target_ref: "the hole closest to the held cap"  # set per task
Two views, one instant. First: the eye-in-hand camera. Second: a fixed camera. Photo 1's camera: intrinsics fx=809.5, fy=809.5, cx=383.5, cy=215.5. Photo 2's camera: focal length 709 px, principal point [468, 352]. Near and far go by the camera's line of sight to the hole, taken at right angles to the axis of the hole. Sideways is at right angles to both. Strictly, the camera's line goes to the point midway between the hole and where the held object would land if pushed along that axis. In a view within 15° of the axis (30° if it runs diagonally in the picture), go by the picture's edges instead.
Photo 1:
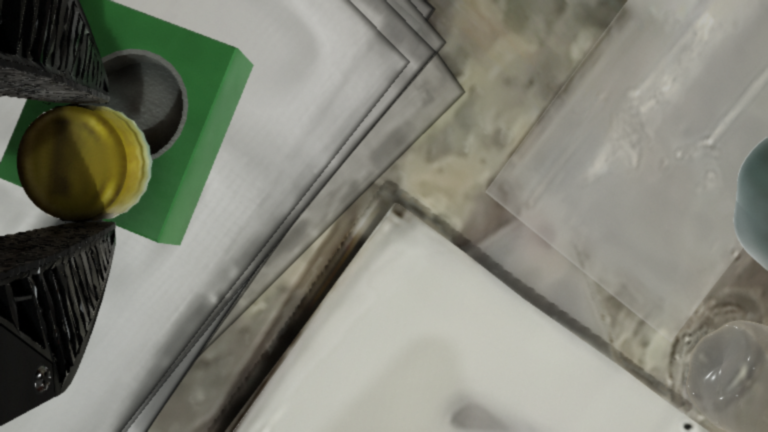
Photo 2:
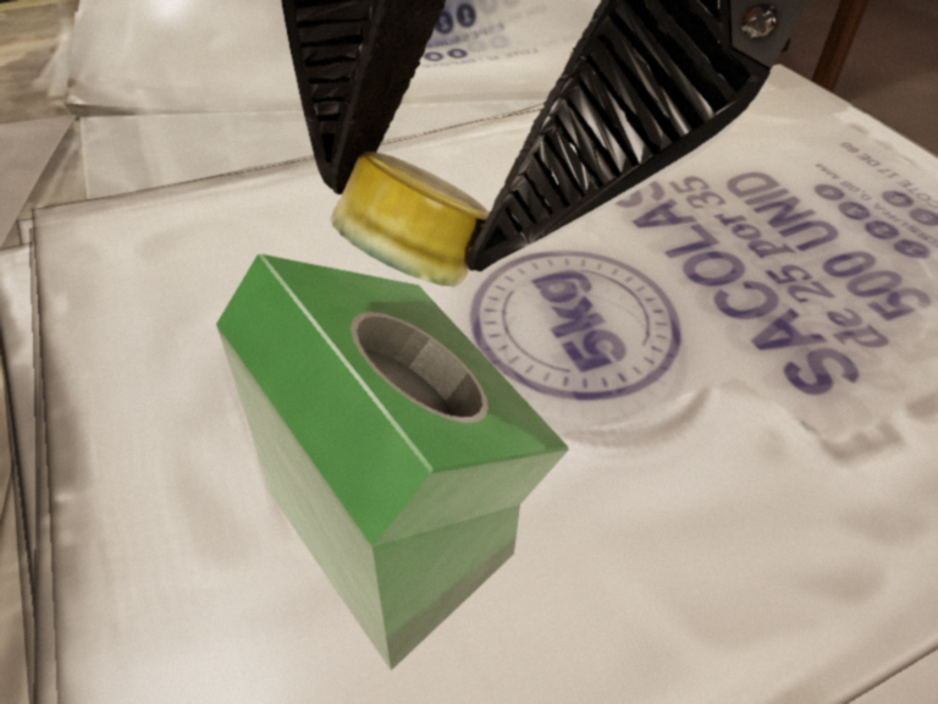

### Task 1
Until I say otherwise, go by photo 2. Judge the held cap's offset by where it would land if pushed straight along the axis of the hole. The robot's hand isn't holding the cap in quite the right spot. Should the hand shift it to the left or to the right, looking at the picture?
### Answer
It should shift it to the right.
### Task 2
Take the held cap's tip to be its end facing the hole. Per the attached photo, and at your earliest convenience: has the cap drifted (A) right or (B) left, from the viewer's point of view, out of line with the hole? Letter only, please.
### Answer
B
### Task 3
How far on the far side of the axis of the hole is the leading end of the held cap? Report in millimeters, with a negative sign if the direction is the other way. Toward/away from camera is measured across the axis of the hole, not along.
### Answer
+5.7
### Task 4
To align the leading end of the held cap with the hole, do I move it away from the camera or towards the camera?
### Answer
towards
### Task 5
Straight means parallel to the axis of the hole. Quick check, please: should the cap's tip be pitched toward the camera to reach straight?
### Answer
No
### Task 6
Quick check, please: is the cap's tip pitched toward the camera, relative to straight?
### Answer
Yes
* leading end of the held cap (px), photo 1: [96, 163]
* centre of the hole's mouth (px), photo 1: [130, 106]
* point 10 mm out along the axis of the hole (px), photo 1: [114, 98]
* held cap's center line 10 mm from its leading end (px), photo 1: [78, 163]
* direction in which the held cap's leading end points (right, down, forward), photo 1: [0.08, -0.07, 0.99]
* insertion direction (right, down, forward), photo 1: [0.08, 0.08, 0.99]
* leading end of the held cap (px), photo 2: [399, 249]
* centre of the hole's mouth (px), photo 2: [421, 364]
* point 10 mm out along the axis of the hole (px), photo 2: [450, 325]
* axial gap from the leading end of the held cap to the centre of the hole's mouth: 14.6 mm
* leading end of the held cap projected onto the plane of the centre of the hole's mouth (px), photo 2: [359, 307]
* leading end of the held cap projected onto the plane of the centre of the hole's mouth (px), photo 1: [120, 171]
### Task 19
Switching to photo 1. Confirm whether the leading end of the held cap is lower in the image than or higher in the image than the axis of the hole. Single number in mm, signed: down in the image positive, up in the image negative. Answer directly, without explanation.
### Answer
+16.7
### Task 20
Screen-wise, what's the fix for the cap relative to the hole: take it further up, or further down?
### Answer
Take it further up on the screen.
